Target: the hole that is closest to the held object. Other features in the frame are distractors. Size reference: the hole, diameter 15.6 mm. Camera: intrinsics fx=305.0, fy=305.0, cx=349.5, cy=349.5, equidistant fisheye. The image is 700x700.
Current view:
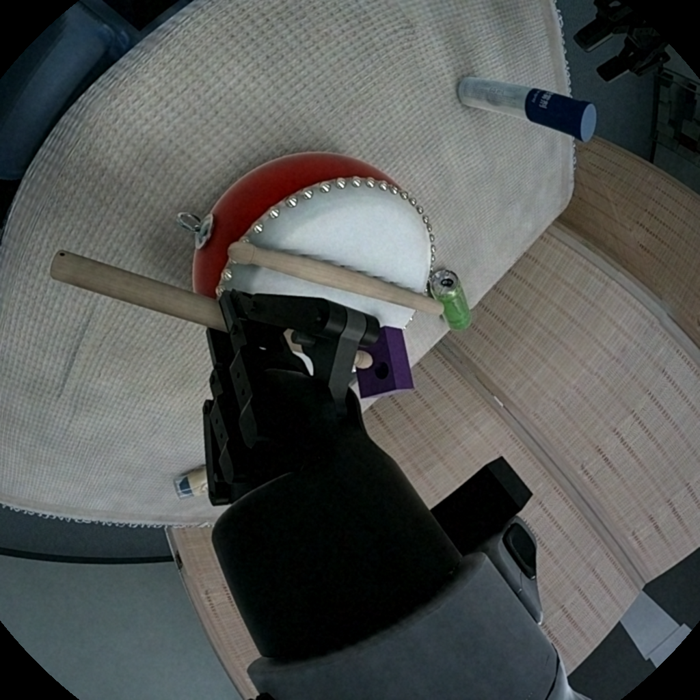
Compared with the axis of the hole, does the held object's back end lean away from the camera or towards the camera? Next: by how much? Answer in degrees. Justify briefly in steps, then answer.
Leading end at (370, 362)
50 mm back along its center line: (320, 347)
If it were straight, that would be at (322, 359)
The difference has a component of 4.0 px away from the camera
At about 0.88 px/mm, that's 4.0 / 0.88 = 4.5 mm
Its back end leans asin(4.5 / 50) = 5° that way, so its leading end points towards the camera
Answer: away, 5 deg

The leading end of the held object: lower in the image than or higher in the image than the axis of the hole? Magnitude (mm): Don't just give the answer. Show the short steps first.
Leading end at (370, 362), hole at (381, 370)
Gap along the axis ≈ 19.2 mm
Pushed straight in, it lands at (385, 362)
Its miss has a component of 7.5 px up in the image
Scale that way ≈ 1.15 px/mm
Offset = 7.5 / 1.15 = 6.5 mm
Answer: higher, 6.5 mm

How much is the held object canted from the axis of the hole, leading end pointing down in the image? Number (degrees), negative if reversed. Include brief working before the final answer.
Leading end at (370, 362)
50 mm back along its center line: (320, 347)
If it were straight, that would be at (322, 359)
The difference has a component of 13.0 px up in the image
At about 1.4 px/mm, that's 13.0 / 1.4 = 9.3 mm
Its back end leans asin(9.3 / 50) = 11° that way, so its leading end points down in the image
Answer: 11

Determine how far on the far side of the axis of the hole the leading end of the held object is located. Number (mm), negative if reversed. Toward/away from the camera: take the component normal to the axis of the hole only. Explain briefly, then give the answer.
Leading end at (370, 362), hole at (381, 370)
Gap along the axis ≈ 19.2 mm
Pushed straight in, it lands at (385, 362)
Its miss has a component of 3.3 px towards the camera
Scale that way ≈ 0.89 px/mm
Offset = 3.3 / 0.89 = 3.7 mm
Answer: -3.7
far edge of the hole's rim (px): (374, 370)
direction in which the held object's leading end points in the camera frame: [0.76, 0.24, 0.61]
